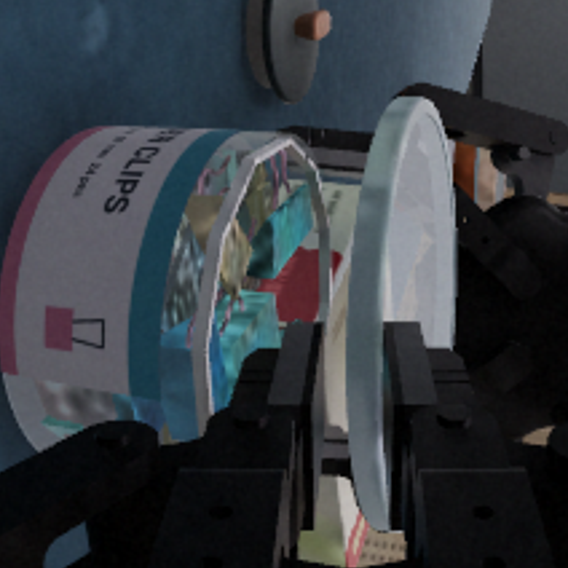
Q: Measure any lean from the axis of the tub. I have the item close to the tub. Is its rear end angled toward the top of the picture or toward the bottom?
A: Top

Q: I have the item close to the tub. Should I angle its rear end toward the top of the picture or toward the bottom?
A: Bottom

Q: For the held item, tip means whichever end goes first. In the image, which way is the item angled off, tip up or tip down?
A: Tip down

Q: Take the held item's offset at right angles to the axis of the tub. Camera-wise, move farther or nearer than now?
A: Farther

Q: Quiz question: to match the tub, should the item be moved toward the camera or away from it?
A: Away from it

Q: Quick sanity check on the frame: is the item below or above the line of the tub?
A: Above

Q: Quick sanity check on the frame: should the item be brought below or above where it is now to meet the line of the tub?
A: Below
